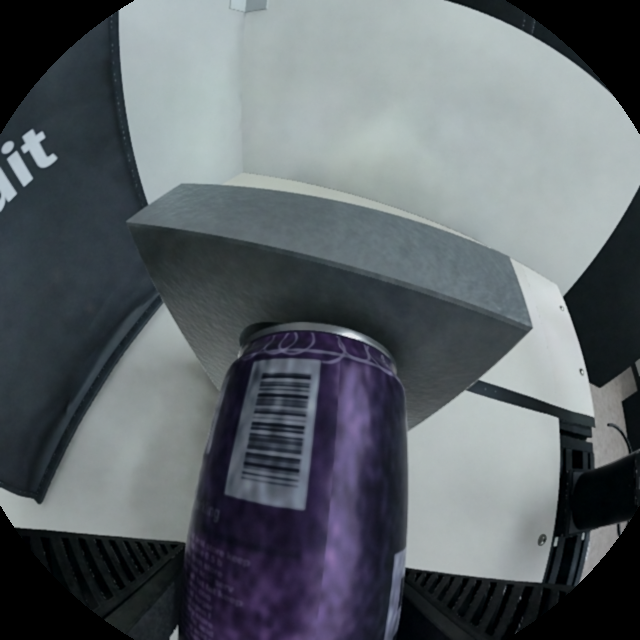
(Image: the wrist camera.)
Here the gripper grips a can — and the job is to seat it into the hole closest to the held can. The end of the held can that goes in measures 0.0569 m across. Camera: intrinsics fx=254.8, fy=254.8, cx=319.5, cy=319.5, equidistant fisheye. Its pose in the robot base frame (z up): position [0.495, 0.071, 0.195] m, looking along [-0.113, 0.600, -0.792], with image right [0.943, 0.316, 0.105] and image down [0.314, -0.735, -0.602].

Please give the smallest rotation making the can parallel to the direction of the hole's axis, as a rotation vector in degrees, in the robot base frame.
[2, 0, -13]

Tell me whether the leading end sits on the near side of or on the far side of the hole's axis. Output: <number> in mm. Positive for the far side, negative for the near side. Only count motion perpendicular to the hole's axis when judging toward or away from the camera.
-20.0

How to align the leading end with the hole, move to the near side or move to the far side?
Far side

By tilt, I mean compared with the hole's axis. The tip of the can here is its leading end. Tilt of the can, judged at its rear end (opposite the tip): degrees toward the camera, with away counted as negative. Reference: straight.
4°

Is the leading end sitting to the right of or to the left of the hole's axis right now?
Right

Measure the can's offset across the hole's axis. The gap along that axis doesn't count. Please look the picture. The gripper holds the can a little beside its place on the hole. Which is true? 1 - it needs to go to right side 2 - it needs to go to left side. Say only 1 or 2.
2

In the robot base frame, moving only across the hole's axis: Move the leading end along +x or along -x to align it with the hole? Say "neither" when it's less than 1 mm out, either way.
-x

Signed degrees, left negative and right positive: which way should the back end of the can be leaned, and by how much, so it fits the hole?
-13°

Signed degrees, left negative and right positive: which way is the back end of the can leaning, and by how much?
+13°

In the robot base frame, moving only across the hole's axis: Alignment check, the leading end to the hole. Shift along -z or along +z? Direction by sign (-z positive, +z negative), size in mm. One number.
+19.5

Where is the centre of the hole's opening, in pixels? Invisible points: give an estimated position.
(303, 370)

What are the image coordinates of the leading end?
(316, 369)

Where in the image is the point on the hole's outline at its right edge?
(368, 395)

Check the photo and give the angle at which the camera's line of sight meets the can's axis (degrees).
61

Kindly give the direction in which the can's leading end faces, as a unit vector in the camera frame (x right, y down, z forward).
[0.09, -0.76, 0.64]

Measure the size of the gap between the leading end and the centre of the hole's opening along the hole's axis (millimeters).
7.3

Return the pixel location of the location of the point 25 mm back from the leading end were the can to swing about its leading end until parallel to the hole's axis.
(289, 438)

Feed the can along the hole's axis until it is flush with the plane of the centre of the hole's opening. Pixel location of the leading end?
(323, 352)

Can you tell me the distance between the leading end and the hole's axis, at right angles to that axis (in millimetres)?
20.6

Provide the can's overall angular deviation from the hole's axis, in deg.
13
